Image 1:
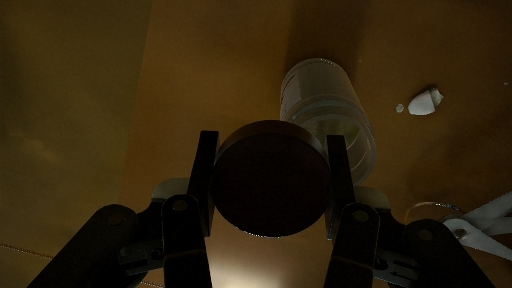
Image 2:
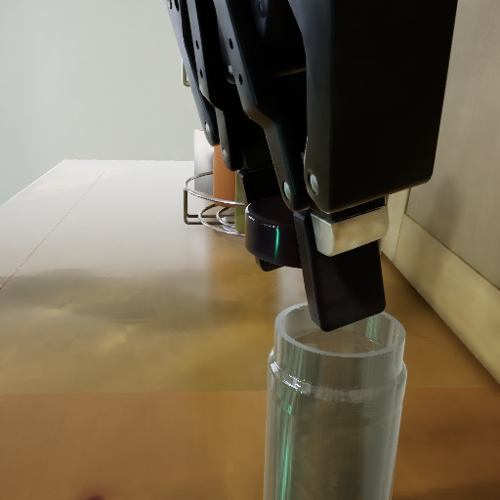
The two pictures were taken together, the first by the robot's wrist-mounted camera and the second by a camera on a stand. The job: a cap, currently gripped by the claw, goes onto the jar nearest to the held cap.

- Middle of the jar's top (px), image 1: [329, 156]
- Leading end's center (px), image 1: [271, 172]
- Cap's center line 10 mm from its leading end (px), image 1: [271, 186]
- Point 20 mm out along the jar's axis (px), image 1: [335, 181]
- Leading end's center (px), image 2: [312, 245]
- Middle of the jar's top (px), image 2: [339, 325]
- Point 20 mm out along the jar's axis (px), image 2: [344, 262]
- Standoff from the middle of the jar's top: 18 mm
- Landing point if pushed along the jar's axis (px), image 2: [309, 295]
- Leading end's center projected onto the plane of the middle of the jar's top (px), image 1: [272, 151]
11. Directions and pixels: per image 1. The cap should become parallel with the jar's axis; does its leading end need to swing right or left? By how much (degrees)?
1 deg right
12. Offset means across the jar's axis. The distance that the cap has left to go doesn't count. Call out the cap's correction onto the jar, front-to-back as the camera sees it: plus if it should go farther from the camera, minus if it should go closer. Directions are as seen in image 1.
+5 mm
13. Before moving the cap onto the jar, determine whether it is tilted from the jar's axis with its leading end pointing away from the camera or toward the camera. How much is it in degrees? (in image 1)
1 deg toward
